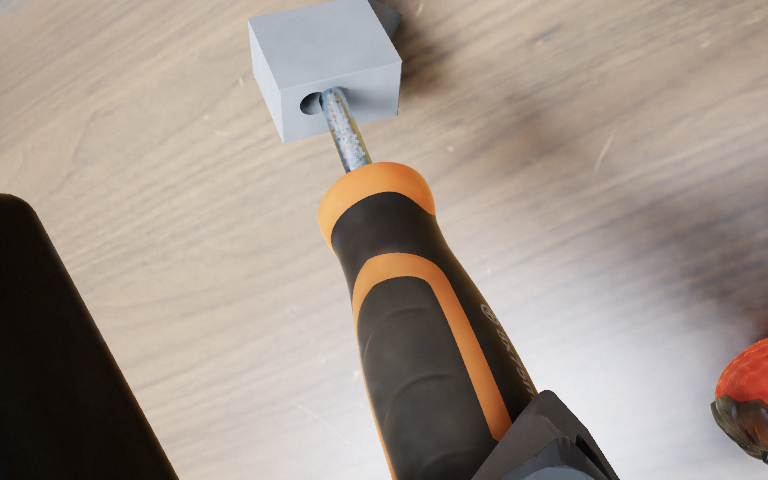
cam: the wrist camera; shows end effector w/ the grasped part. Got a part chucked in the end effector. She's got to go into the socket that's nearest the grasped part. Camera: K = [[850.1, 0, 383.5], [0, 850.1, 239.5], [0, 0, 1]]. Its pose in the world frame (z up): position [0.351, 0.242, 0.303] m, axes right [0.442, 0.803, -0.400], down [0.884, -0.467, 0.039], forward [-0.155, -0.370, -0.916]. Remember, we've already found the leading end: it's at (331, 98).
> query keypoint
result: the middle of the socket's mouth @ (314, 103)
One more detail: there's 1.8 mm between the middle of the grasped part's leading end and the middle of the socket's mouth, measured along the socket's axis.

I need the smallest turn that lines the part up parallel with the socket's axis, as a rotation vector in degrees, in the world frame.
[-1, 8, -1]

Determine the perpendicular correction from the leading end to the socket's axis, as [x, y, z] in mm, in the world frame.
[0.2, -5.5, 1.5]

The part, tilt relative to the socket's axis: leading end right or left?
Right

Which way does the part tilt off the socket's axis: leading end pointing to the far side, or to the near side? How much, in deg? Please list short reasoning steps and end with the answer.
Leading end at (331, 98)
50 mm back along its center line: (374, 205)
If it were straight, that would be at (388, 215)
The difference has a component of 13.9 px to the near side
At about 2.01 px/mm, that's 13.9 / 2.01 = 6.9 mm
Its back end leans asin(6.9 / 50) = 8° that way, so its leading end points to the far side
=> Far side, 8°

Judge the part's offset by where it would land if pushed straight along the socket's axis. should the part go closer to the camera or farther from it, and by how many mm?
farther from the camera, 0.7 mm

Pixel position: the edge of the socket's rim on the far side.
(318, 112)

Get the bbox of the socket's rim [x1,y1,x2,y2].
[299, 91, 328, 114]

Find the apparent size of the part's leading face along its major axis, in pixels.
26 px

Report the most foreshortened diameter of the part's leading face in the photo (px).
21 px

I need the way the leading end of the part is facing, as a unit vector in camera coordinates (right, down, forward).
[-0.28, -0.71, 0.65]

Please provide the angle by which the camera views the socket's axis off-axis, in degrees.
47°

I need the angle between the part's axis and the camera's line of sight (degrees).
39°

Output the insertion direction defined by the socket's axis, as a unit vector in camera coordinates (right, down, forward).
[-0.36, -0.76, 0.54]

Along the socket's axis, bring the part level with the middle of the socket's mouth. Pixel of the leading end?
(329, 94)

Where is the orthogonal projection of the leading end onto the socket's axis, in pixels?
(316, 107)
